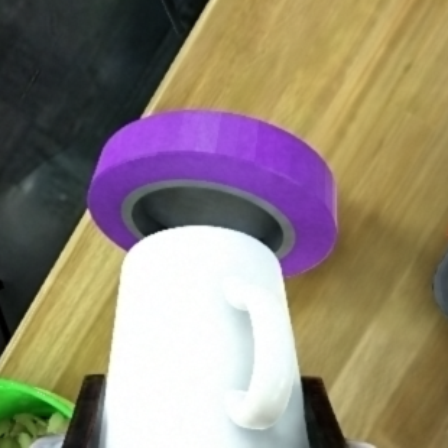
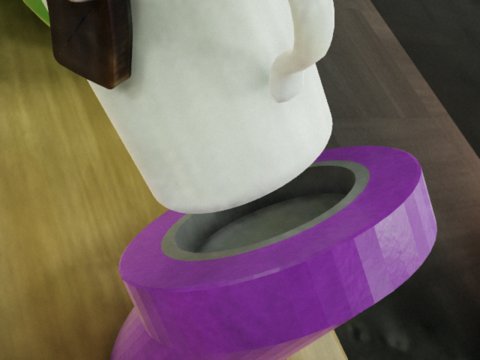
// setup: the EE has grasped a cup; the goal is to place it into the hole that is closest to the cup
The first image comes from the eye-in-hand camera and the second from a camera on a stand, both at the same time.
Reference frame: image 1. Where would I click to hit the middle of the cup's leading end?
(200, 262)

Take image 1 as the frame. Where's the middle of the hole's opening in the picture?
(205, 229)

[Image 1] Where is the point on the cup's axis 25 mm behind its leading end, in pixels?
(202, 317)

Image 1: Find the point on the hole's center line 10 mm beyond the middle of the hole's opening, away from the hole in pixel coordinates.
(202, 249)

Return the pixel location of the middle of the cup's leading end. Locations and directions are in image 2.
(246, 164)

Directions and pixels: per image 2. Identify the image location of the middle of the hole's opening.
(263, 204)

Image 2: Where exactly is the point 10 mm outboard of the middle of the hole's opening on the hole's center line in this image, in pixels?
(254, 179)

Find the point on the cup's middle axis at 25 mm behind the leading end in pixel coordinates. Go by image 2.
(219, 101)

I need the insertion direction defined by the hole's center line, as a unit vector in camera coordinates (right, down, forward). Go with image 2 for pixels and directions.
[0.34, 0.91, 0.25]

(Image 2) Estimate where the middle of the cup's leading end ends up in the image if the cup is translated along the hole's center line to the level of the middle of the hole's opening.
(261, 204)

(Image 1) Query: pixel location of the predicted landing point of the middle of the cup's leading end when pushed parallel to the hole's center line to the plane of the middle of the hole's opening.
(205, 230)

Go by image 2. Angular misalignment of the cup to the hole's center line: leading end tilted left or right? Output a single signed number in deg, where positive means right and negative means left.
3

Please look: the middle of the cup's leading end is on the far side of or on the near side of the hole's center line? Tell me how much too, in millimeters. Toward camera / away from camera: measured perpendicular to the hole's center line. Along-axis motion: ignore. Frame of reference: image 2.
1 mm to the far side

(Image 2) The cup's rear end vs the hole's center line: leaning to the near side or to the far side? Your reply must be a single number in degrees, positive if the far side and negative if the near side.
-11

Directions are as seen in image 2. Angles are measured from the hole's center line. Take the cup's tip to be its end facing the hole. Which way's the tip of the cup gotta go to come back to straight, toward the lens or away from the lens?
Toward
